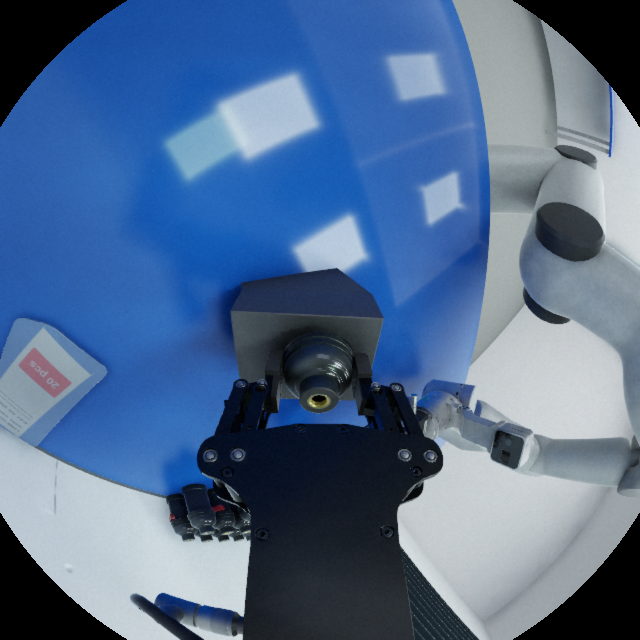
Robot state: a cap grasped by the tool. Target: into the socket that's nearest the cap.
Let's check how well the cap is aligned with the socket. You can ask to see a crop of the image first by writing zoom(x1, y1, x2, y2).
zoom(220, 270, 400, 450)
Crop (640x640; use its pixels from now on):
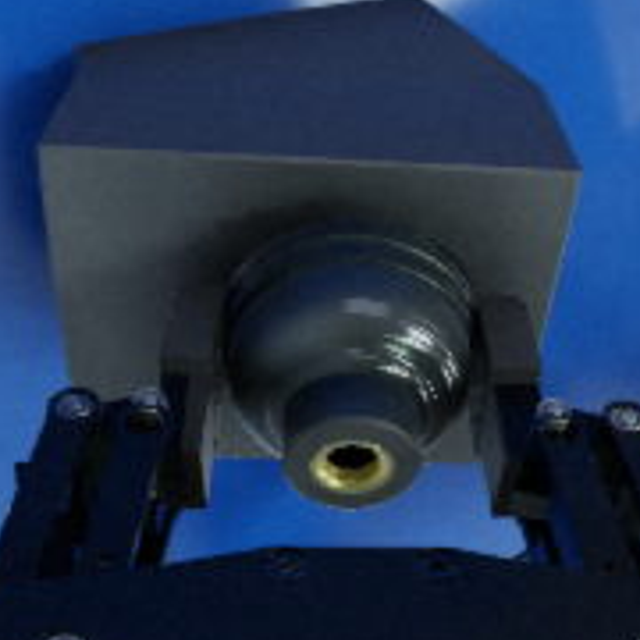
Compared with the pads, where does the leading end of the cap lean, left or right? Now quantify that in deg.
0 degrees
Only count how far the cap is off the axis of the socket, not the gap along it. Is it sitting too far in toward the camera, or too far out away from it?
Too far in toward the camera
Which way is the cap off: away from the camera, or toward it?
toward
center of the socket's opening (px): (353, 328)
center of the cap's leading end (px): (348, 323)
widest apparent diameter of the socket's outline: 255 px
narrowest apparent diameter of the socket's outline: 194 px
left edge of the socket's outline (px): (226, 332)
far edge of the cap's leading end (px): (352, 412)
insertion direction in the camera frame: [-0.03, -0.51, 0.86]
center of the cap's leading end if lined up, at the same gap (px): (354, 355)
